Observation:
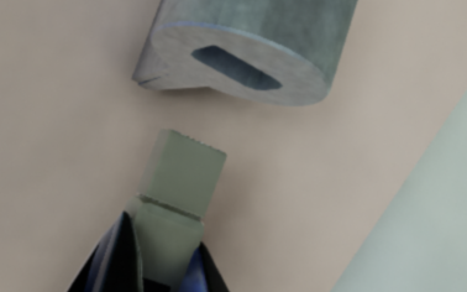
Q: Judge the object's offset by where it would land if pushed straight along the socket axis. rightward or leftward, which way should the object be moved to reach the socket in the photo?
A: rightward
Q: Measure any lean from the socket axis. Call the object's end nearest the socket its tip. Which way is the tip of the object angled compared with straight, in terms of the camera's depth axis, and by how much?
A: Toward the camera, 5°
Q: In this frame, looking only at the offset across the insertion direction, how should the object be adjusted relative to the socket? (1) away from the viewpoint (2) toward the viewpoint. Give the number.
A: 1
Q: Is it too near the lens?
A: Yes
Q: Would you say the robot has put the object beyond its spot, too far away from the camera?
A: No
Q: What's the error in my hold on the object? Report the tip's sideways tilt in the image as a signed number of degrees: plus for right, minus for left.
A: 2°
